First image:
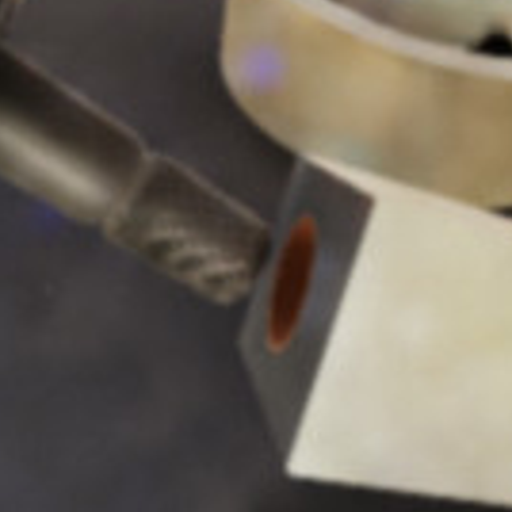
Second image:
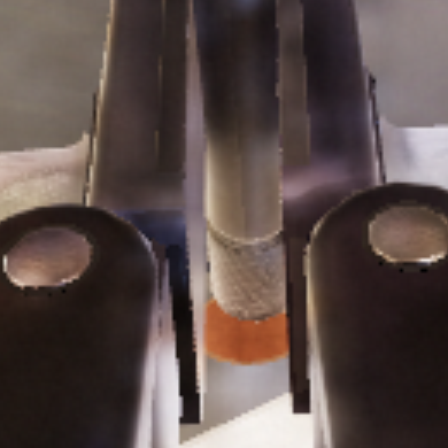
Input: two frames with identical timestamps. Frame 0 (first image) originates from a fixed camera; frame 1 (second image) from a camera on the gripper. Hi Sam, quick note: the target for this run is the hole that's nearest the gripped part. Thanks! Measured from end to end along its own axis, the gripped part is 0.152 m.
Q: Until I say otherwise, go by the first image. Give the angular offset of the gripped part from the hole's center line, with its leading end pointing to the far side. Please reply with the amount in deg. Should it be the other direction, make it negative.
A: 14.2
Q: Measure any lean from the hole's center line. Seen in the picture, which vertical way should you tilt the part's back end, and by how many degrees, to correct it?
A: Down, 16.9°
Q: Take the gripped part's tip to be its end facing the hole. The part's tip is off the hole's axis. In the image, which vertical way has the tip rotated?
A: Down
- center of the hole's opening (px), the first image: [290, 281]
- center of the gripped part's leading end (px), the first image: [247, 266]
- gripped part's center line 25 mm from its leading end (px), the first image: [9, 114]
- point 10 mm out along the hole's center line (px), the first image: [192, 257]
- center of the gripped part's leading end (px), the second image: [254, 290]
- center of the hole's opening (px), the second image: [253, 324]
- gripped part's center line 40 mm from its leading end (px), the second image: [239, 39]
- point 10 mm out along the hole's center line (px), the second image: [247, 248]
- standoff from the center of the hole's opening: 4.6 mm
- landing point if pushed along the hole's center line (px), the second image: [257, 325]
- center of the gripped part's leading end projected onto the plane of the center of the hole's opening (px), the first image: [291, 277]
